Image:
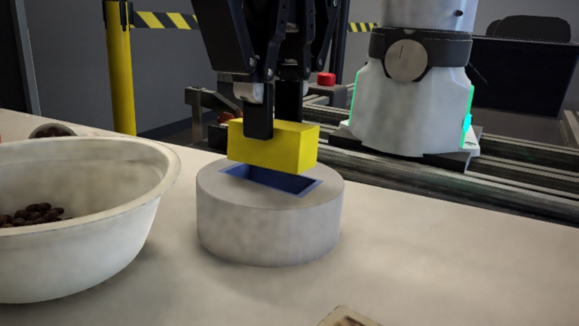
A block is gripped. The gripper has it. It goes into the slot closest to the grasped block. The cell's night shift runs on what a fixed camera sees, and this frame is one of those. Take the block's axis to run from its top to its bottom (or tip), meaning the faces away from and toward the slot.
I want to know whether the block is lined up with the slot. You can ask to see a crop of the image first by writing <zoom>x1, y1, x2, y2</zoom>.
<zoom>190, 20, 380, 210</zoom>
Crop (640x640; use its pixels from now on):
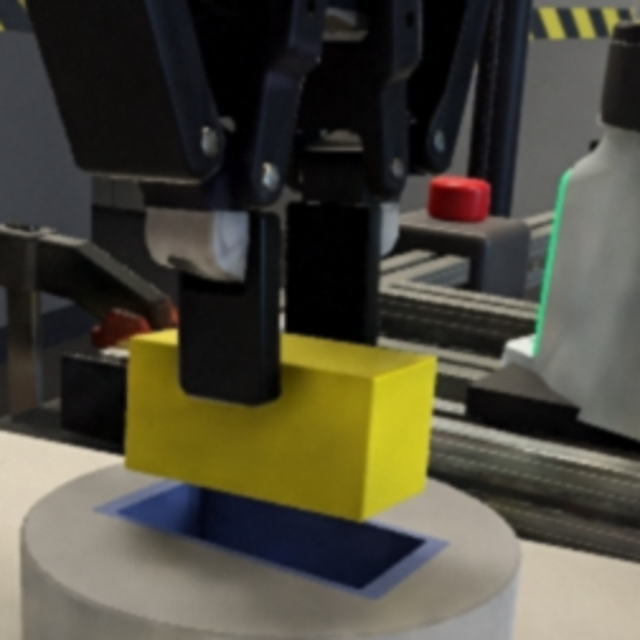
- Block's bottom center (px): (276, 481)
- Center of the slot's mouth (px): (273, 527)
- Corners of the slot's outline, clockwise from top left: (113, 511), (202, 475), (435, 542), (357, 589)
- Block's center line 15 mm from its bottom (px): (279, 412)
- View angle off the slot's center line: 68.2°
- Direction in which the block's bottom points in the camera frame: [-0.05, 0.97, 0.25]
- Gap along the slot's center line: 10.4 mm
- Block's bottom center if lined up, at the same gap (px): (275, 481)
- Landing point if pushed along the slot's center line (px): (274, 527)
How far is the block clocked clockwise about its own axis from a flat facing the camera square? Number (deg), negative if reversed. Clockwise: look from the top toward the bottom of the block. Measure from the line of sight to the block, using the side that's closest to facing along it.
34.8
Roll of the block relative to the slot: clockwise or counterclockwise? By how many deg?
0.5° clockwise
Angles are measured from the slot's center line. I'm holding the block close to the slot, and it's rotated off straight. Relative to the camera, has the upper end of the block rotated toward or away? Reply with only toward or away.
away
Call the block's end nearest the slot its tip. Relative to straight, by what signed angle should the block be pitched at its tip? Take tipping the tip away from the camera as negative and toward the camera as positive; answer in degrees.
-5.1°
